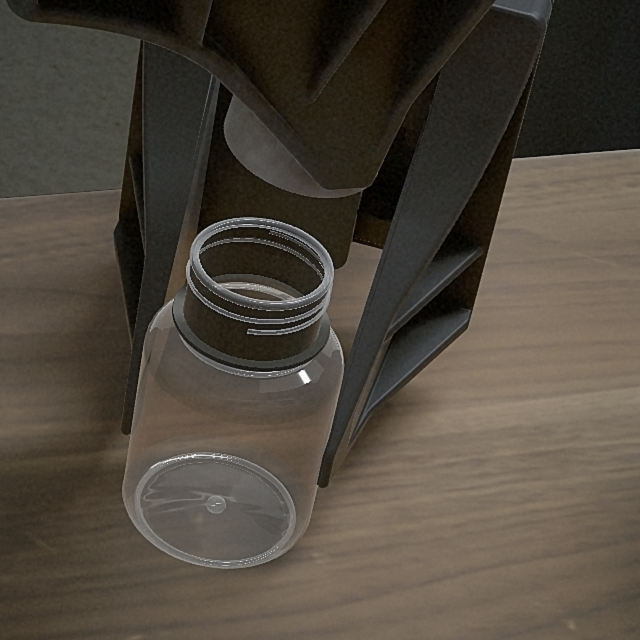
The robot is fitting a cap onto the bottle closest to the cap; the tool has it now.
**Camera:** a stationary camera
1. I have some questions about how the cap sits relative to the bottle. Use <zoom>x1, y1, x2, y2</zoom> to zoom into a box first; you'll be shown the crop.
<zoom>120, 0, 480, 360</zoom>
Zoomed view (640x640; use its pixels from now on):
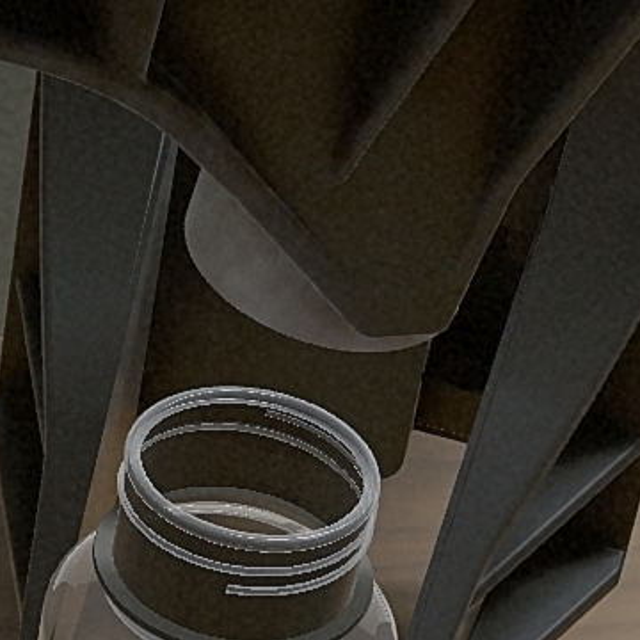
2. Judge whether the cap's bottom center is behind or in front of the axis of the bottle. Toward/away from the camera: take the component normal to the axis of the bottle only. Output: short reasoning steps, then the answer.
Bottom at (323, 258), bottle at (254, 460)
Gap along the axis ≈ 15.8 mm
Pushed straight on, it lands at (303, 357)
Its miss has a component of 111.0 px away from the viewer
Scale that way ≈ 4.49 px/mm
Offset = 111.0 / 4.49 = 24.7 mm
=> behind
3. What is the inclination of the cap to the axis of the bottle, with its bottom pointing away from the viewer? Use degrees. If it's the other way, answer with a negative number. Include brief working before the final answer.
If it were straight, the cap would be seen about 57° from end-on
It's seen about 55° from end-on
Its top leans 57 - 55 = 2° toward the viewer, so its bottom points away from the viewer
=> 2
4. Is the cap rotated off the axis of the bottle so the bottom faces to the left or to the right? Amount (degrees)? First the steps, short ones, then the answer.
Bottom at (323, 258)
10 mm back along its center line: (345, 198)
If it were straight, that would be at (336, 194)
The difference has a component of 8.8 px to the right
At about 7.84 px/mm, that's 8.8 / 7.84 = 1.1 mm
Its top leans asin(1.1 / 10) = 6° that way, so its bottom points to the left
=> 6° left
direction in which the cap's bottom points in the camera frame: [-0.28, 0.73, 0.63]
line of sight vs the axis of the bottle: 54°
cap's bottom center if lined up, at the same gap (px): (274, 359)
